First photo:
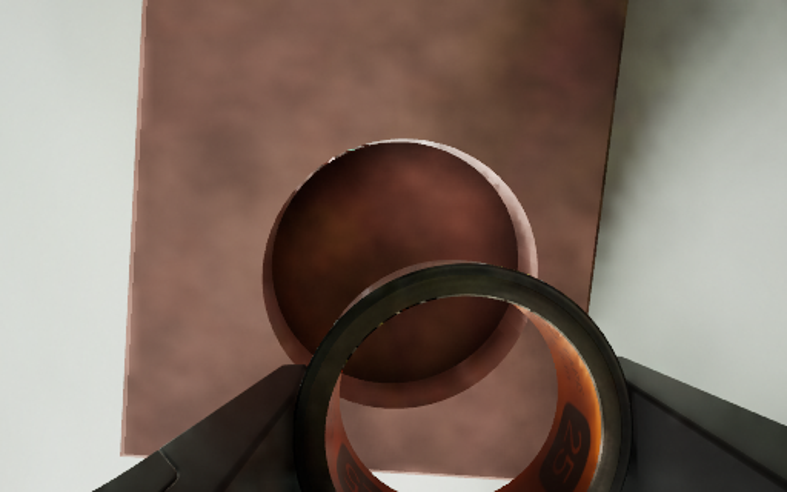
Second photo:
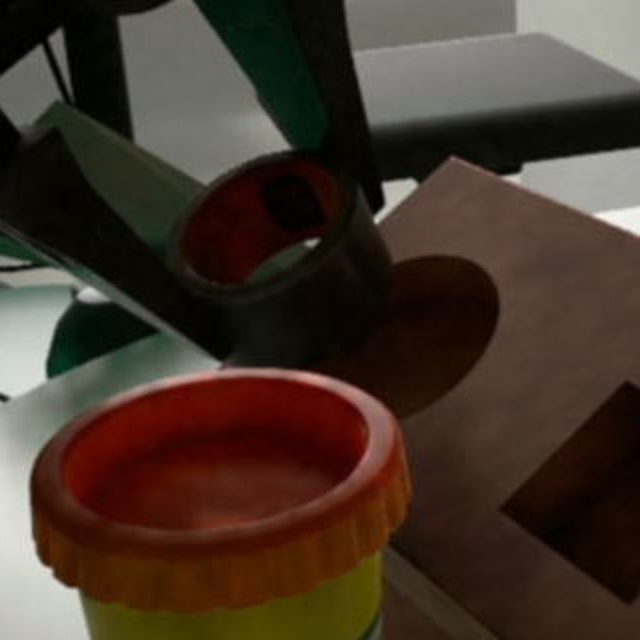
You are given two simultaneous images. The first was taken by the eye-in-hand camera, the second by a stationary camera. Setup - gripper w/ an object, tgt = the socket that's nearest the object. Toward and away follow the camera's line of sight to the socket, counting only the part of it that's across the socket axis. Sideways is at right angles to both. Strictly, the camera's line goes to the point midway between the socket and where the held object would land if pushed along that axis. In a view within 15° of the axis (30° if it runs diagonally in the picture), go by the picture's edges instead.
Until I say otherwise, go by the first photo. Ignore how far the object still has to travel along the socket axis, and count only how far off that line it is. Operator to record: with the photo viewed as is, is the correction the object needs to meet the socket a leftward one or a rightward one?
Leftward
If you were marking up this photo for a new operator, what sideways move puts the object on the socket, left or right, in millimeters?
Left, 7.2 mm
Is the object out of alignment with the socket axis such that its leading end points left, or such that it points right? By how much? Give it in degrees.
right, 3°
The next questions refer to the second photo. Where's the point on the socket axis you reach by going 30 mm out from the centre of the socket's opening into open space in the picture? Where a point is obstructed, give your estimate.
[335, 245]
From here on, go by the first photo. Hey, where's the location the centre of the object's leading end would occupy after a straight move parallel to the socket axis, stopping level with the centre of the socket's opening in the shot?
[439, 370]
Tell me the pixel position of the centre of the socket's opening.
[401, 276]
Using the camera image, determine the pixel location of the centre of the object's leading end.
[448, 393]
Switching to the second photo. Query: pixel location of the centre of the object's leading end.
[301, 298]
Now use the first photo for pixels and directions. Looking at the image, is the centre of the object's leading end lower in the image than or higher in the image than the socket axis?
lower
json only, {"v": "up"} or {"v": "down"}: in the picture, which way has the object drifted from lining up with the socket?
{"v": "down"}
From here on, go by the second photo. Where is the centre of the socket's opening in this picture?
[395, 337]
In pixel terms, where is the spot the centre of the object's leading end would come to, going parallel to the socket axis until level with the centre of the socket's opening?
[327, 336]
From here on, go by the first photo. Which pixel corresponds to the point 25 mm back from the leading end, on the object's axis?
[466, 433]
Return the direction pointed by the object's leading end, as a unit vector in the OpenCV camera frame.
[-0.01, 0.00, 1.00]
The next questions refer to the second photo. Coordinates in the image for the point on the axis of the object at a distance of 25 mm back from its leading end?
[258, 222]
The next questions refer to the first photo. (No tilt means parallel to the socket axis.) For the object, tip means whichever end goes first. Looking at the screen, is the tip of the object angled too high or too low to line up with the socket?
Too low
